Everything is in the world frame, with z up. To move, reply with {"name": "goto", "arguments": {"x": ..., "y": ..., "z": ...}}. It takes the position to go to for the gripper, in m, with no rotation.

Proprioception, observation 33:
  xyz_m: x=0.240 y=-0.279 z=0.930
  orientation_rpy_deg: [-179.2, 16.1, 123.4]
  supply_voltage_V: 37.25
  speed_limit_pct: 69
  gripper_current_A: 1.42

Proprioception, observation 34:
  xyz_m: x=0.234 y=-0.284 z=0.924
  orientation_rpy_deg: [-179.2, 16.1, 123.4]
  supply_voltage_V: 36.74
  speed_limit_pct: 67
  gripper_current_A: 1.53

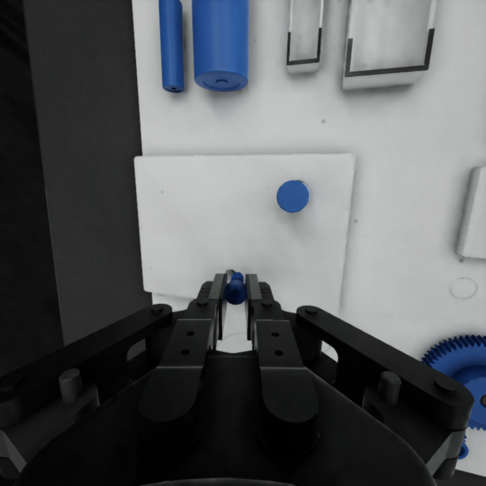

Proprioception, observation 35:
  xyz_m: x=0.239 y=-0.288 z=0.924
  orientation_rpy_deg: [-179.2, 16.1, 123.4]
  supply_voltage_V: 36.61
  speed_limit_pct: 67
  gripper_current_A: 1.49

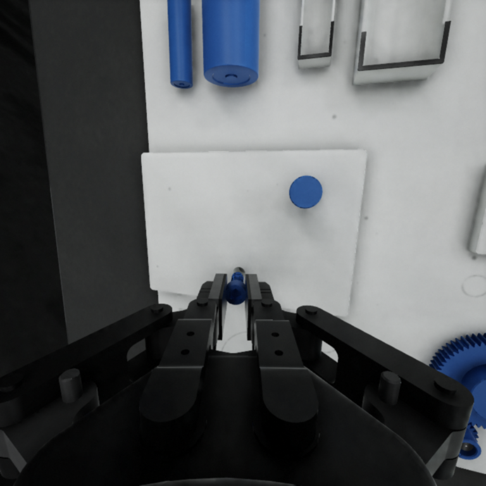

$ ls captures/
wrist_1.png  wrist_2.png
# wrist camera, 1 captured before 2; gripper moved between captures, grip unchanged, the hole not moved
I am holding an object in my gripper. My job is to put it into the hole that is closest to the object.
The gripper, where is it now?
x=0.239 y=-0.288 z=0.924
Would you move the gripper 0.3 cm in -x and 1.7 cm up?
{"name": "goto", "arguments": {"x": 0.236, "y": -0.288, "z": 0.941}}
